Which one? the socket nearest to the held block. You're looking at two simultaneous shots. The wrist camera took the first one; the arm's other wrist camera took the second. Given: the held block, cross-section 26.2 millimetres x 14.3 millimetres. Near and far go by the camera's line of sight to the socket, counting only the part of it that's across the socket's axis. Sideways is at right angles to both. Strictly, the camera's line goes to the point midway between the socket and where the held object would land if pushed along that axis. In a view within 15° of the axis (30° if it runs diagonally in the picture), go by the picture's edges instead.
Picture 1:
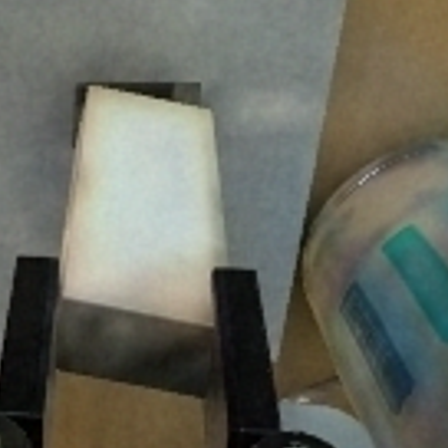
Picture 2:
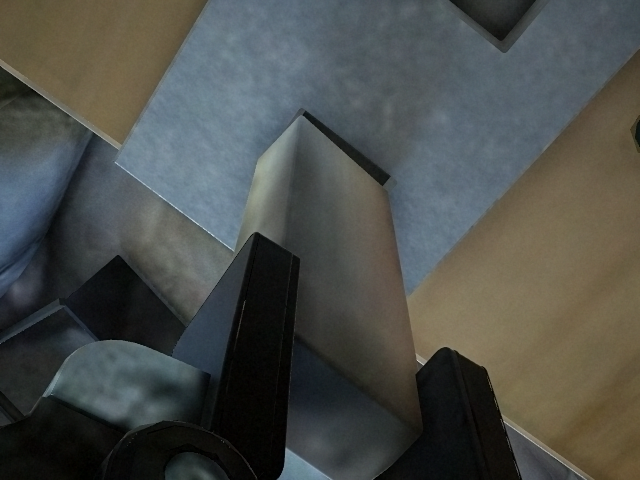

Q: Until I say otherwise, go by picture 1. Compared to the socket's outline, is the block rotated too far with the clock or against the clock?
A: with

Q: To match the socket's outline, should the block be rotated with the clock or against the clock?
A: against

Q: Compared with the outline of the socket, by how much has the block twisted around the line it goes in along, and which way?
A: Clockwise, 7.7°.

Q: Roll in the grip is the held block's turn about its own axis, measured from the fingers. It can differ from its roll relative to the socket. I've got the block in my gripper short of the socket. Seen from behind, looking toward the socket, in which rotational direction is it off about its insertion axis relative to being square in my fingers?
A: Clockwise

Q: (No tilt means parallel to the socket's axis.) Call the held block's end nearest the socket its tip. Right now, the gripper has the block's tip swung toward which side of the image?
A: Right

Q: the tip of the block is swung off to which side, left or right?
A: right

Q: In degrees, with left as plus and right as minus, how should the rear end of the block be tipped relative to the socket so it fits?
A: -11.3°
